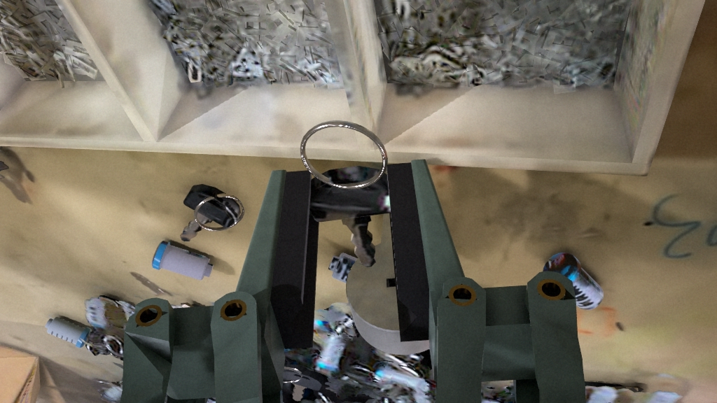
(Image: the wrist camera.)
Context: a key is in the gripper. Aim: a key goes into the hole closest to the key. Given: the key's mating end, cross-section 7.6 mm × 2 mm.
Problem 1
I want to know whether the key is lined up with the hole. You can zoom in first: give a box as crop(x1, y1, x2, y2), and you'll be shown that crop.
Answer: crop(310, 180, 430, 300)
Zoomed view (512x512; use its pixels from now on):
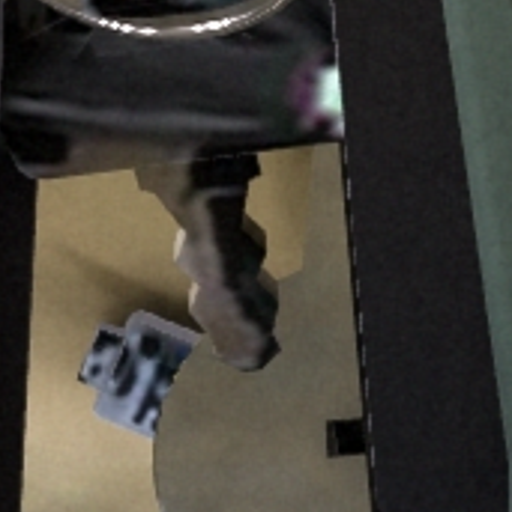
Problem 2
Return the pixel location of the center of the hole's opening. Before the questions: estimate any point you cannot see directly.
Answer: (383,434)
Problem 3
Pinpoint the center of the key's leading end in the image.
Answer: (251,361)
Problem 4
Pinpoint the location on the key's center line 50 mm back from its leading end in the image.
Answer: (157,16)
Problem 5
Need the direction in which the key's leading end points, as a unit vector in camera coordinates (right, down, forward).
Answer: [0.15, 0.58, 0.80]
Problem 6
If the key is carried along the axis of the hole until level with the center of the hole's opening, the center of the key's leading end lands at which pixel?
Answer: (269,436)
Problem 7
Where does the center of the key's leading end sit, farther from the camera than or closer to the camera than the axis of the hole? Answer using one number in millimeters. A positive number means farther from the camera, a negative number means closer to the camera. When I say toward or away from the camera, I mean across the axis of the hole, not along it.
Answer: 2
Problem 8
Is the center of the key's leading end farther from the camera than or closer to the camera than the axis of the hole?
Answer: Farther
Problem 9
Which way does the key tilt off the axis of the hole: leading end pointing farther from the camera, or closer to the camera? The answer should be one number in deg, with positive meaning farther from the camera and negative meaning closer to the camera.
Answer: 6
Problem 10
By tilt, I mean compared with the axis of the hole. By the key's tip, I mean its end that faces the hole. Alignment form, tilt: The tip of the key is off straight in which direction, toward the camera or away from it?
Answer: The tip is off straight by 6° away from the camera.
